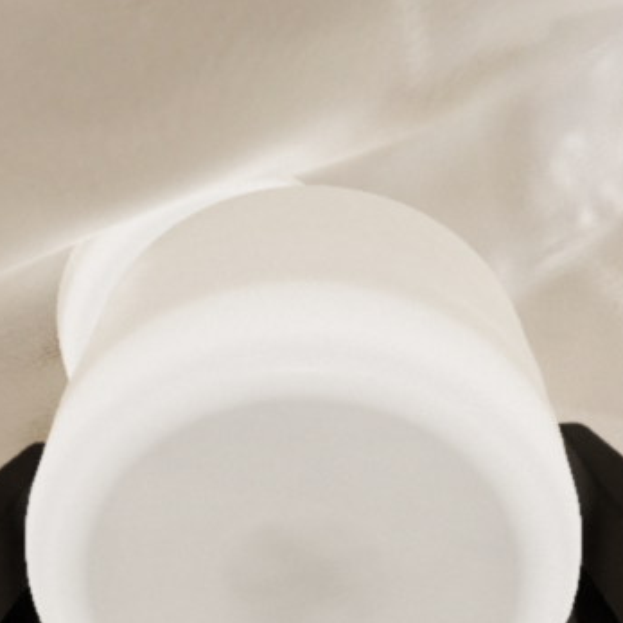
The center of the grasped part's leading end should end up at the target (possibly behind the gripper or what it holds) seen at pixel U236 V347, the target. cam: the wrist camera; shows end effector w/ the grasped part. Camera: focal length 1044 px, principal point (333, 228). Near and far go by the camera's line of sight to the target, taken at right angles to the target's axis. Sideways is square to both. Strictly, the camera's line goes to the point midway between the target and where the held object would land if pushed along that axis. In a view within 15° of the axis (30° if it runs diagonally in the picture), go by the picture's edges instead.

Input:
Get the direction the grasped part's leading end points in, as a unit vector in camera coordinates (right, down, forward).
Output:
[0.00, -0.37, 0.93]
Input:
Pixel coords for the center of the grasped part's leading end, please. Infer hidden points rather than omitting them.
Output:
(309, 392)
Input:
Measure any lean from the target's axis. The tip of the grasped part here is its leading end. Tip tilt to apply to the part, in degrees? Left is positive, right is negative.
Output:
+17°
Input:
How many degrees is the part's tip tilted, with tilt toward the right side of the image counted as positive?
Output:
17°
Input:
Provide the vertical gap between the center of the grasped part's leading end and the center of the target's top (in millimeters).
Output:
40
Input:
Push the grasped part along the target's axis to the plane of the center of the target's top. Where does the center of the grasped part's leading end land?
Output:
(240, 284)
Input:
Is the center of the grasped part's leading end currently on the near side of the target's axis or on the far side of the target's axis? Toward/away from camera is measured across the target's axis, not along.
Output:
near side
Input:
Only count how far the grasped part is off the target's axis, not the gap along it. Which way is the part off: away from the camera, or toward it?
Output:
toward
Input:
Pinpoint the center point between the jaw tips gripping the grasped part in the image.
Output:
(306, 477)
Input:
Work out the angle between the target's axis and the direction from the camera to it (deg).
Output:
26
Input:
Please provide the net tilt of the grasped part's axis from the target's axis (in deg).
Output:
17
